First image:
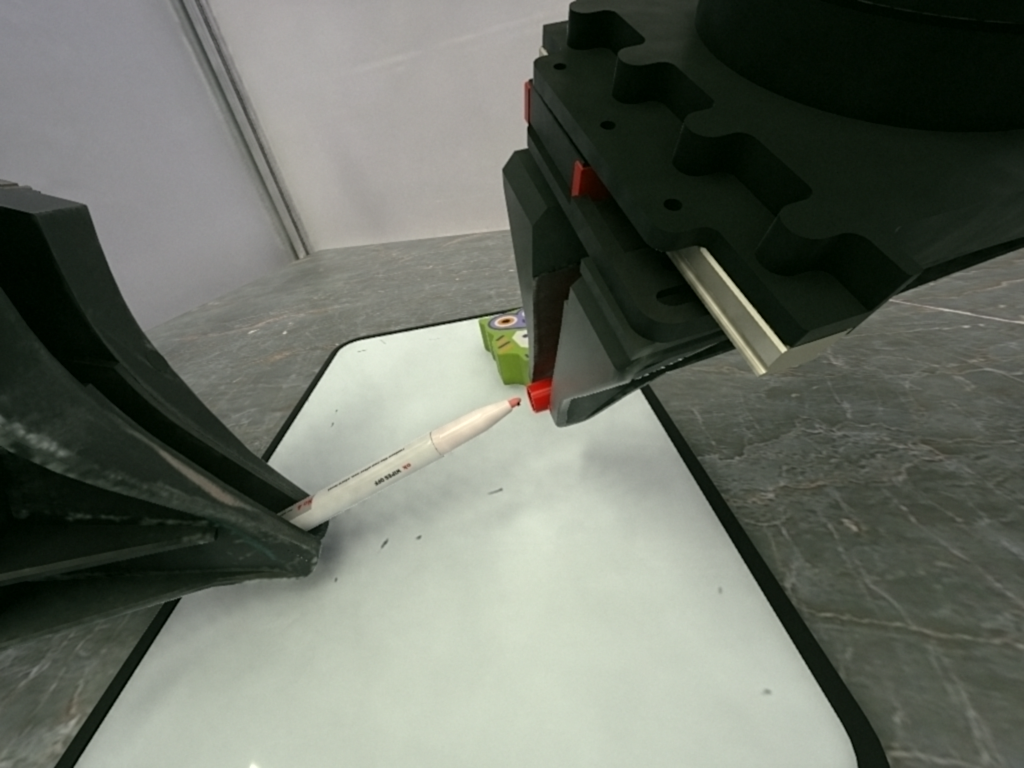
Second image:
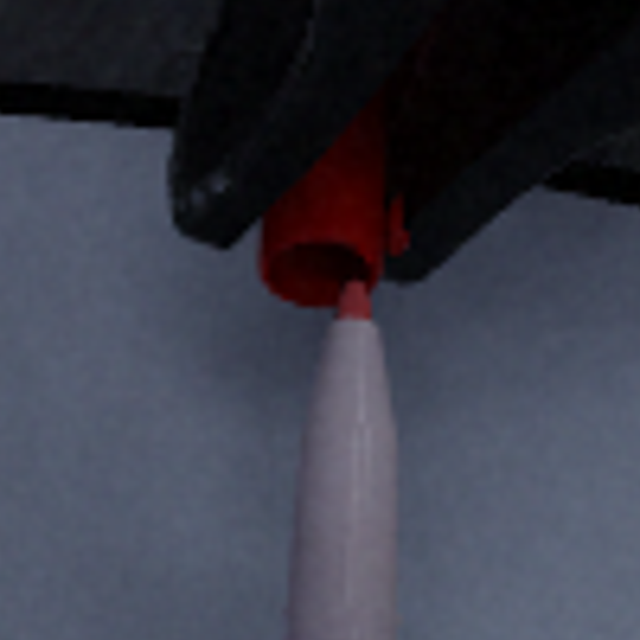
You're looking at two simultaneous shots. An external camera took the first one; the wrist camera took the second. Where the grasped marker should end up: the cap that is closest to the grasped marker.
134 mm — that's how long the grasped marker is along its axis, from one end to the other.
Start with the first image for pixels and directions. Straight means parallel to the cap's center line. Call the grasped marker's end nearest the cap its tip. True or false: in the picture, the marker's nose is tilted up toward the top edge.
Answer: True
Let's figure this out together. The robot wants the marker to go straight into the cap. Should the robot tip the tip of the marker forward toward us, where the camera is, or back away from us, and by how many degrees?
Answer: Back away from us, 9 degrees.
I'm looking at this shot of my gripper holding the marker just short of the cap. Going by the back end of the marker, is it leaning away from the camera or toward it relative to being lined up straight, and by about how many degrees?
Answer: Away from the camera, 9°
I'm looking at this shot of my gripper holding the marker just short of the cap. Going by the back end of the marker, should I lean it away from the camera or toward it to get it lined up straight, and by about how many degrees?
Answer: Toward the camera, 9°
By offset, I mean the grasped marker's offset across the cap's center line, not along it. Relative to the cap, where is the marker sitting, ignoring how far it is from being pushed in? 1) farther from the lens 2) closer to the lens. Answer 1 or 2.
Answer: 2
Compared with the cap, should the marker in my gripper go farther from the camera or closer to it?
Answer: It should go farther from the camera.
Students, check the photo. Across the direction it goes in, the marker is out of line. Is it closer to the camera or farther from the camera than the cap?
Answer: Closer
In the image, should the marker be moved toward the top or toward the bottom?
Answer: Bottom
